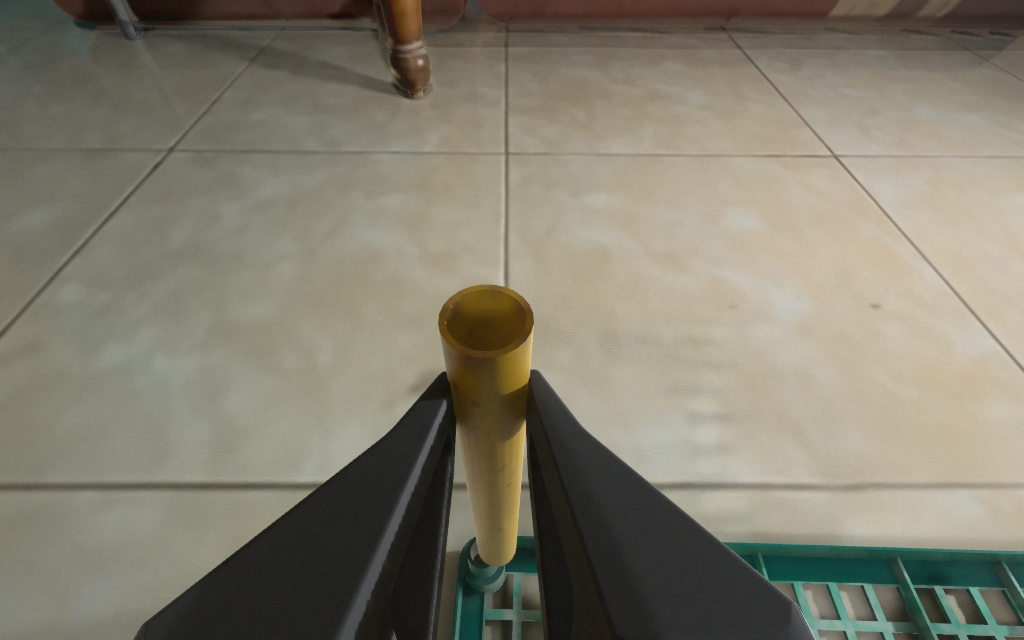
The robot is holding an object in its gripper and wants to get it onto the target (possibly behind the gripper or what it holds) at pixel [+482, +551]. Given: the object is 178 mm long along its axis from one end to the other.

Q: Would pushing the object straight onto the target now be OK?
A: Not yet. Move the object 8 mm to the left and 2 mm toward the bottom of the picture. Then push it straight on.
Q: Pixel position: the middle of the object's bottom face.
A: [496, 545]
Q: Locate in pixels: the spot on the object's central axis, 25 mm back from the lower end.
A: [496, 531]
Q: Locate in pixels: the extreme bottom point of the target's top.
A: [481, 569]
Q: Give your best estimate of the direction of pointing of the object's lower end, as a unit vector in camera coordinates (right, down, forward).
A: [-0.01, 0.64, 0.76]
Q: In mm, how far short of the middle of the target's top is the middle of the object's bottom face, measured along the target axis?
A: Unclear from nearly end-on: about 0 to 8 mm. A look from the side would help.
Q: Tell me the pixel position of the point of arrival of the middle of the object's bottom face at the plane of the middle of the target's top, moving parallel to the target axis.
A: [497, 546]
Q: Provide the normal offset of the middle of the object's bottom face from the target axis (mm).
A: 8
